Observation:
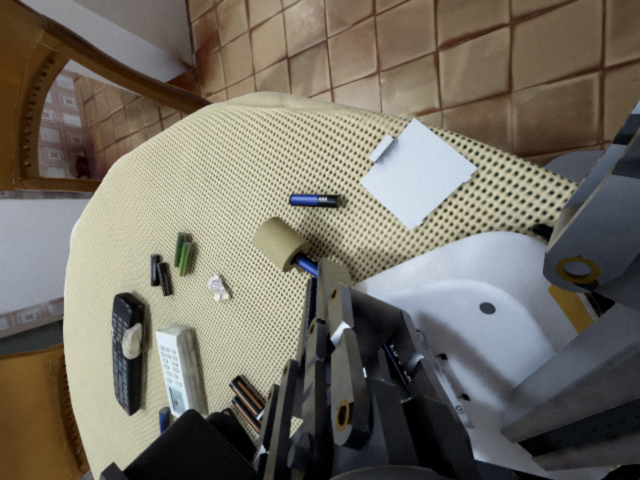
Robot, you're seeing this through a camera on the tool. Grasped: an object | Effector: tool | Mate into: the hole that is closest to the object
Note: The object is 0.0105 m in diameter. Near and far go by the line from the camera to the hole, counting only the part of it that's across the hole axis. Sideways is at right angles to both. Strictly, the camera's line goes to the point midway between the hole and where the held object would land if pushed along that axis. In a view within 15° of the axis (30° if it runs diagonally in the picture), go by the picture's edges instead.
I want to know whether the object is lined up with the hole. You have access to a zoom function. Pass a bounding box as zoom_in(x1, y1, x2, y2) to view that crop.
zoom_in(240, 230, 340, 330)
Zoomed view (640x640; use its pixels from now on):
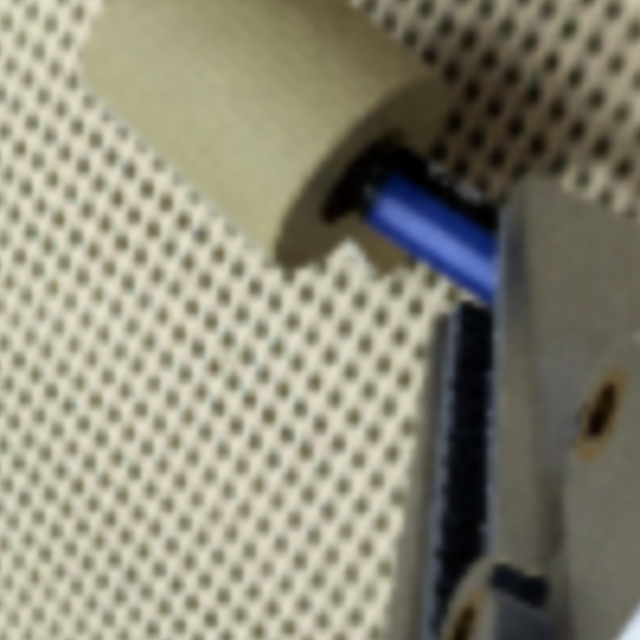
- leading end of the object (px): (378, 179)
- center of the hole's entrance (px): (364, 176)
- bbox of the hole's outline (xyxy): [321, 128, 407, 223]
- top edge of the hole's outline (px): (405, 130)
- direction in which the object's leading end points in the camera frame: [-0.83, -0.52, 0.20]
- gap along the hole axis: 1.6 mm
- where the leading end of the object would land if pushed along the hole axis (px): (369, 171)
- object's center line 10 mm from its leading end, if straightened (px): (441, 234)
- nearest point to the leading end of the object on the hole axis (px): (374, 184)

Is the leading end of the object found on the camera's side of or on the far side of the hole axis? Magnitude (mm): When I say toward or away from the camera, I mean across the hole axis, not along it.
Hard to tell from this view: probably between 1.0 mm to the camera's side and 9.0 mm to the far side. A closer look or another angle would help.

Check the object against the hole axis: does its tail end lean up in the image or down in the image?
up
